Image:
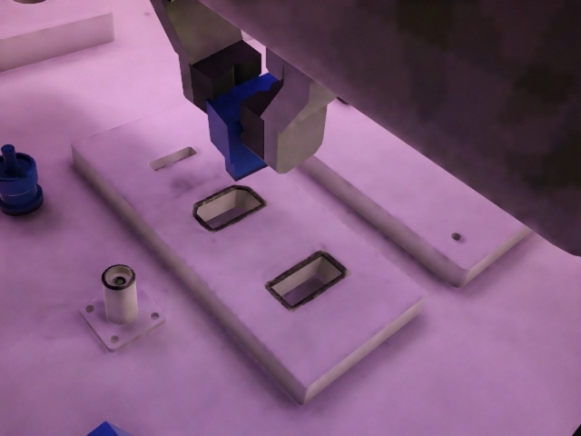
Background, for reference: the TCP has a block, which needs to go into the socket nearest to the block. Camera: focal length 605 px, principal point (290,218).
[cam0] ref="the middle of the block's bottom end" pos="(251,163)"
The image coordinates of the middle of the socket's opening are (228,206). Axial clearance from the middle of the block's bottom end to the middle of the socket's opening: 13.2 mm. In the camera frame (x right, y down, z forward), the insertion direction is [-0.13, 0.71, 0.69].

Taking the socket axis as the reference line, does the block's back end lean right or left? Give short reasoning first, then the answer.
Lower end at (251,163)
10 mm back along its center line: (250,139)
If it were straight, that would be at (254,136)
The difference has a component of 3.7 px left
At about 3.4 px/mm, that's 3.7 / 3.4 = 1.1 mm
Its back end leans asin(1.1 / 10) = 6° that way, so its lower end points right
Final answer: left
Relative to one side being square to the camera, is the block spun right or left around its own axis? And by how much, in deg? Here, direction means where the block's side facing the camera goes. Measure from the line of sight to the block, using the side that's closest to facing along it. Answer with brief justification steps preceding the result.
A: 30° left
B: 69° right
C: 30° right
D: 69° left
Across its lower end, its midline runs from (228,174) to (274,152)
Square to the camera, that would run from (225,164) to (278,161)
So it's rolled about 30° right
Final answer: C
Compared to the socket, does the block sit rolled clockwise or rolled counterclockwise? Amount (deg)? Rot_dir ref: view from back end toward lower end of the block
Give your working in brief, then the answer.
Across its lower end, its midline runs from (228,174) to (274,152)
Matched to the socket, that would run from (230,176) to (272,150)
So it's rolled about 7° clockwise
Final answer: 7° clockwise
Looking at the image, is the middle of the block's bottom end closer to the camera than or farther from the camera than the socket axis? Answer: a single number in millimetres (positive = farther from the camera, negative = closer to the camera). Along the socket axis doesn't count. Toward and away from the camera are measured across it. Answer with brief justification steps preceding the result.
Lower end at (251,163), socket at (228,206)
Gap along the axis ≈ 13.2 mm
Pushed straight in, it lands at (248,194)
Its miss has a component of 13.2 px farther from the camera
Scale that way ≈ 2.13 px/mm
Offset = 13.2 / 2.13 = 6.2 mm
Final answer: +6.2
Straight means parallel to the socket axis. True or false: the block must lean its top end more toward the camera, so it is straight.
False
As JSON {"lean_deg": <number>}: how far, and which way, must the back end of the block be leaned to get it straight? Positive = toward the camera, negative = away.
{"lean_deg": -8}
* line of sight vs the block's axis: 43°
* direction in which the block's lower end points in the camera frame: [-0.02, 0.61, 0.79]
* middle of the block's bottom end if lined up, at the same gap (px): (230,174)
